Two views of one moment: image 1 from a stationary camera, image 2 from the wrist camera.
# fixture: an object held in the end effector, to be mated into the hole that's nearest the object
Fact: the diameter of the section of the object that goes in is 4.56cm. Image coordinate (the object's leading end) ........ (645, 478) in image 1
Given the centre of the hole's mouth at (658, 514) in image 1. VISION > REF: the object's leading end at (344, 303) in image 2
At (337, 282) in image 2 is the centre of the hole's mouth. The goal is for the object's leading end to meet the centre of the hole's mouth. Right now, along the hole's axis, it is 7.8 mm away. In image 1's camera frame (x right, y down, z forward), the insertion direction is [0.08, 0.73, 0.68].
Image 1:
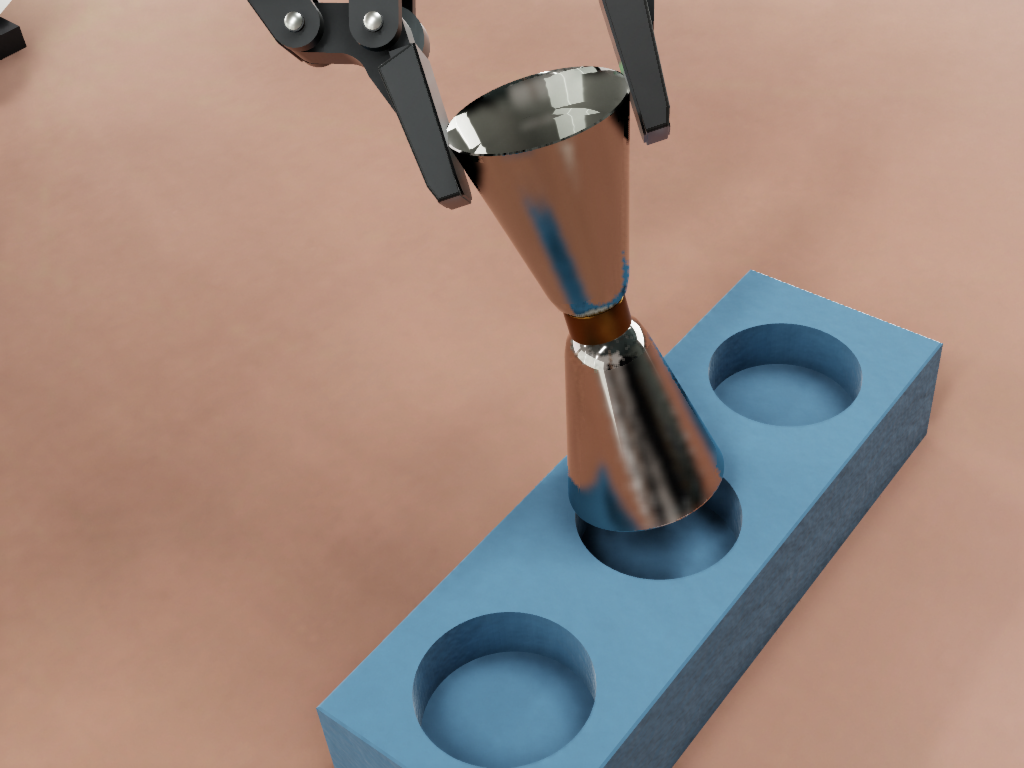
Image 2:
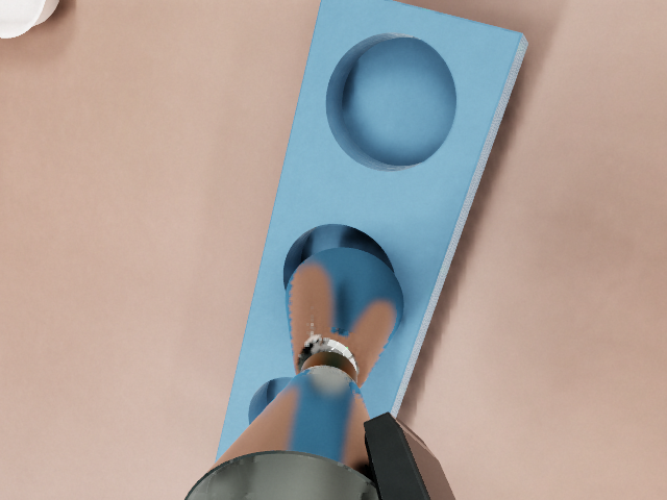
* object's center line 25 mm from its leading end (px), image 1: (625, 409)
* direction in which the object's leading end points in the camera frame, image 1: [0.28, 0.80, 0.53]
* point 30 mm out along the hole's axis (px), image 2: (308, 308)
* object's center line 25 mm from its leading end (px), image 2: (337, 333)
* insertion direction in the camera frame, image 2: [0.35, -0.24, 0.90]
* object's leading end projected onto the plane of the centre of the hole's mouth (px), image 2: (350, 297)
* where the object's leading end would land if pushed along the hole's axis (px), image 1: (646, 496)
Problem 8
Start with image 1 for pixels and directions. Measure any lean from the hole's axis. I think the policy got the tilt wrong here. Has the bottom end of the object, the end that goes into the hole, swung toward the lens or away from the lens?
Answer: toward
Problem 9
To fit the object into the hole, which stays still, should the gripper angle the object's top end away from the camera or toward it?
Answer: Angle the top end 8.7 degrees toward the camera.
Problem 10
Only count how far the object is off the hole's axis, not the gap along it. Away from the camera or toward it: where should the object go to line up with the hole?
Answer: Toward it
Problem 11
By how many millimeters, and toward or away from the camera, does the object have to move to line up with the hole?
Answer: 6.7 mm toward the camera.
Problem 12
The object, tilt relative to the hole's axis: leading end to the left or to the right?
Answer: right
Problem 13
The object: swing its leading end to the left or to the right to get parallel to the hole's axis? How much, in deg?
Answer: 12.4 deg left
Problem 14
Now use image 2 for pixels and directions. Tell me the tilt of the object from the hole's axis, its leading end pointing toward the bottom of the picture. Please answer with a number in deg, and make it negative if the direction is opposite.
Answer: -4.0
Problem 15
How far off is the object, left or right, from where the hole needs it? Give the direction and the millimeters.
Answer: 5.4 mm right
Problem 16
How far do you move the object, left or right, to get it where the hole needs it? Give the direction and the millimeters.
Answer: 5.4 mm left
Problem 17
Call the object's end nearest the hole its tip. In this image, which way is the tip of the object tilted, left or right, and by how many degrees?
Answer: Left, 14.5 degrees
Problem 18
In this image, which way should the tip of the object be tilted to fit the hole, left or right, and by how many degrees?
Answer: Right, 14.5 degrees
